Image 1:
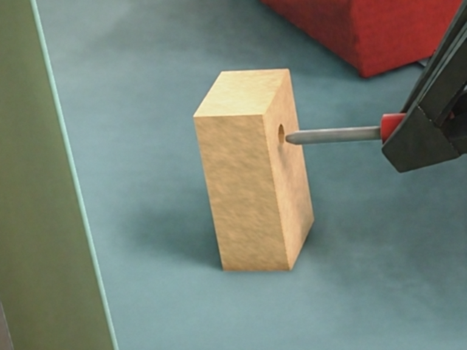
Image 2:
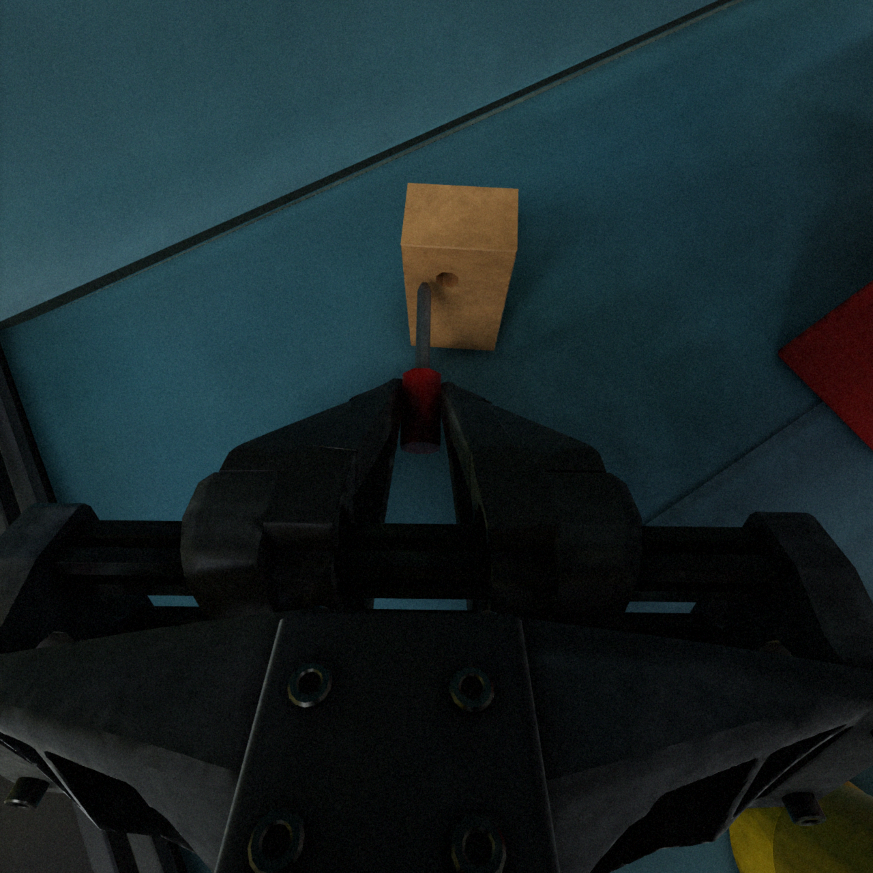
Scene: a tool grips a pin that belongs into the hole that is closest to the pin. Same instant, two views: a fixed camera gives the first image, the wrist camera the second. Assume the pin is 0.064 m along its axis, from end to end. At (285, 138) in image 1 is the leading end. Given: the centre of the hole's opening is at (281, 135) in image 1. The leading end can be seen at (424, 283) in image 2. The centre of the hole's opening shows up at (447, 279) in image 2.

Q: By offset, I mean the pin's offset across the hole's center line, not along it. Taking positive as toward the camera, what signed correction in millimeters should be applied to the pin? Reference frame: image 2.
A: -2.0 mm

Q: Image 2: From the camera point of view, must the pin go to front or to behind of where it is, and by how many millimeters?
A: To behind, 2.0 mm

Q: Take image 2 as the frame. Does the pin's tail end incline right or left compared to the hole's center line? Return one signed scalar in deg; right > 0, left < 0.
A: +3.3

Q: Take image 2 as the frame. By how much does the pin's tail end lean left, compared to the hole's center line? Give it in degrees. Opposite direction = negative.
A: -3.3

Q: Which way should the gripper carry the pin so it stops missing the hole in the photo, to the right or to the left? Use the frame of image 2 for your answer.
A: It should carry it to the right.

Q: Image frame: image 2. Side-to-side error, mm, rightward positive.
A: -8.3 mm
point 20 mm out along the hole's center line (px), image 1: (331, 133)
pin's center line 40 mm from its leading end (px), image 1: (389, 133)
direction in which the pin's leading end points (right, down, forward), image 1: [-0.96, 0.05, 0.26]
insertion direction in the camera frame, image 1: [-0.95, 0.02, 0.31]
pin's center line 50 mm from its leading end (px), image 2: (421, 408)
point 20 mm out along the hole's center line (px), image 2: (443, 325)
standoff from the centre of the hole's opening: 4.1 mm
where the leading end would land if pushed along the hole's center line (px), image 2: (425, 274)
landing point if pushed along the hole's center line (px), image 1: (275, 139)
